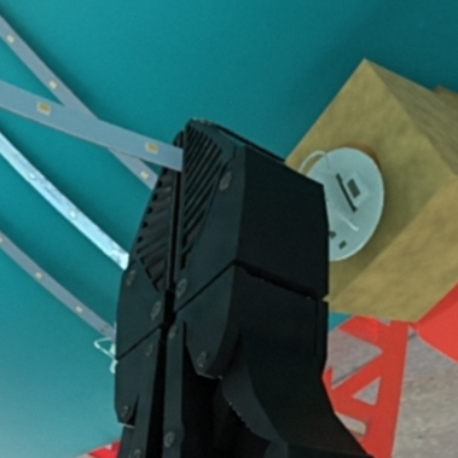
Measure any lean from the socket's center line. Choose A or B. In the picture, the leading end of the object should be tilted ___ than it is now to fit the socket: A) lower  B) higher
A
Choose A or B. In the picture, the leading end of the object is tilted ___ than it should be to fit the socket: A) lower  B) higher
B
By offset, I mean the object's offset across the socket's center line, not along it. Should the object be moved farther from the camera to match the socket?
Yes
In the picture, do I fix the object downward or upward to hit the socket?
Fix it upward in the picture.
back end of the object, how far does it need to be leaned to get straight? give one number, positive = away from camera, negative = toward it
+5°
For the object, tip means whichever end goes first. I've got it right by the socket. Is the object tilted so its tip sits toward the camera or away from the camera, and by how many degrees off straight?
Tip away from the camera, 5°
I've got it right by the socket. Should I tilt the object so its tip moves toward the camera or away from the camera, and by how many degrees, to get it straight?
Tip toward the camera, 5°
